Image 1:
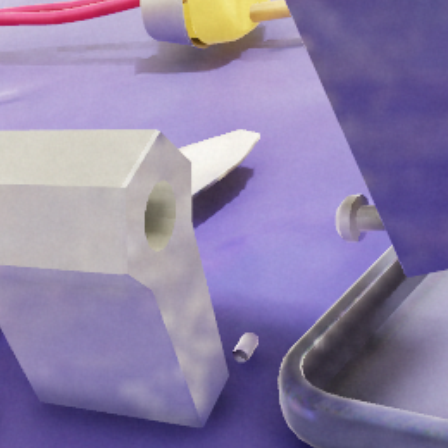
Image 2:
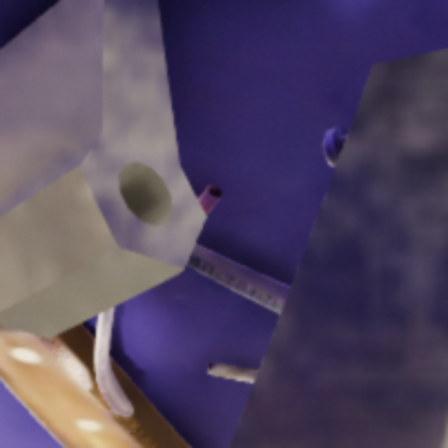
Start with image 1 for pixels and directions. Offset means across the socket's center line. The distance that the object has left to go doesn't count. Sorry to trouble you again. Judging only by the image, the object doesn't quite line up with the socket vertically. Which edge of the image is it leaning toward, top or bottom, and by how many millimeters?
Top, 1 mm

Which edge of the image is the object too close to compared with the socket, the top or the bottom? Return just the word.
top

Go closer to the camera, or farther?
Farther.

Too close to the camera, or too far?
Too close.

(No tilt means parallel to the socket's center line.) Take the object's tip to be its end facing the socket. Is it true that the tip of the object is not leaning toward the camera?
Yes

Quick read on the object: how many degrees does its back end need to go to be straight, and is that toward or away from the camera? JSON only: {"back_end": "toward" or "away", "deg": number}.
{"back_end": "away", "deg": 9}

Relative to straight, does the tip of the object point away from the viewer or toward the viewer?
away
